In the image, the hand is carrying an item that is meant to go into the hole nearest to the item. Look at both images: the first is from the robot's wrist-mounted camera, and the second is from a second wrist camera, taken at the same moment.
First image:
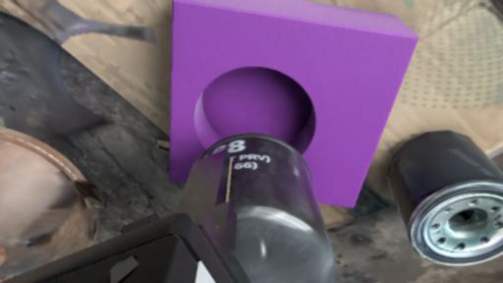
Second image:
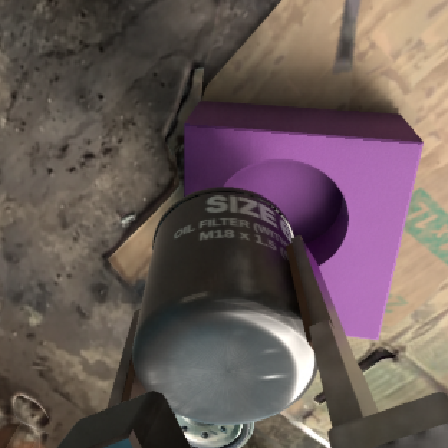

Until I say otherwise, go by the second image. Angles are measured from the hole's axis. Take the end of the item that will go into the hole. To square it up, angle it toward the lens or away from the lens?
Away from the lens
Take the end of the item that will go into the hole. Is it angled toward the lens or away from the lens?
Toward the lens
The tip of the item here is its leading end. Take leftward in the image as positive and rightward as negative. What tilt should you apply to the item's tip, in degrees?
-9°
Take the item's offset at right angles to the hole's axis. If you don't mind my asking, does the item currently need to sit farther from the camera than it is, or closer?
closer
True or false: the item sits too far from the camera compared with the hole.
True
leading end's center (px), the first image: [250, 187]
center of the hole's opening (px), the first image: [254, 124]
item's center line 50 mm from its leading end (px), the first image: [251, 248]
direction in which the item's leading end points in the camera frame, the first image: [-0.01, -0.41, 0.91]
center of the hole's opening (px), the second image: [279, 220]
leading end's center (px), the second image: [223, 245]
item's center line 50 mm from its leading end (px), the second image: [225, 328]
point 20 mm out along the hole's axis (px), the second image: [279, 241]
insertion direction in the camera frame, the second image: [0.15, -0.37, 0.91]
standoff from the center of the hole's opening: 24 mm
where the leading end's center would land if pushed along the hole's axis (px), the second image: [229, 219]
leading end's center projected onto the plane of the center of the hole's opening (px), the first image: [253, 162]
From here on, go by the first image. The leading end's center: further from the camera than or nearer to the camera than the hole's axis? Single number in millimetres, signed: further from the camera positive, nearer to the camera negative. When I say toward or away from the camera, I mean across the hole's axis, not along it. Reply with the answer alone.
27
